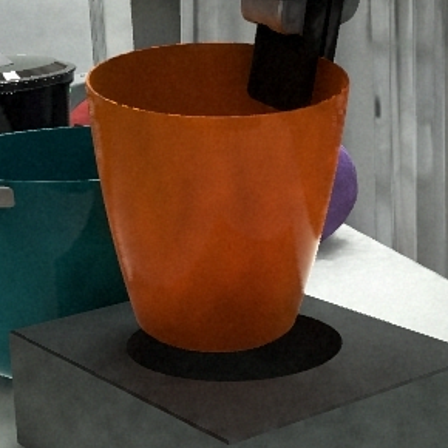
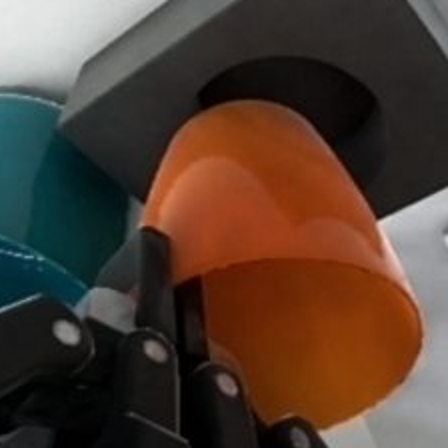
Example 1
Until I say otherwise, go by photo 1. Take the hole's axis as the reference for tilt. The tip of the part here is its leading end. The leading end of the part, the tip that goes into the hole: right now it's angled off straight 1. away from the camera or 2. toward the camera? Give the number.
1

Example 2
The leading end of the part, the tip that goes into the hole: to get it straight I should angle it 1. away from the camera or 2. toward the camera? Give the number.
2

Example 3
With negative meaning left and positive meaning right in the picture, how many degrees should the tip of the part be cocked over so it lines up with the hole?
1.8°

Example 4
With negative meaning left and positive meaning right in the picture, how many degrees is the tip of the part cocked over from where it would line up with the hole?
-1.8°

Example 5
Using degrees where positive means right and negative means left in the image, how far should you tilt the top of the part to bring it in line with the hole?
-1.8°

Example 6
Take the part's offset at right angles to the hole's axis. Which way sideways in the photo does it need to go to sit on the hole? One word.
right

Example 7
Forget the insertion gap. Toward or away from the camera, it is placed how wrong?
Too far away from the camera
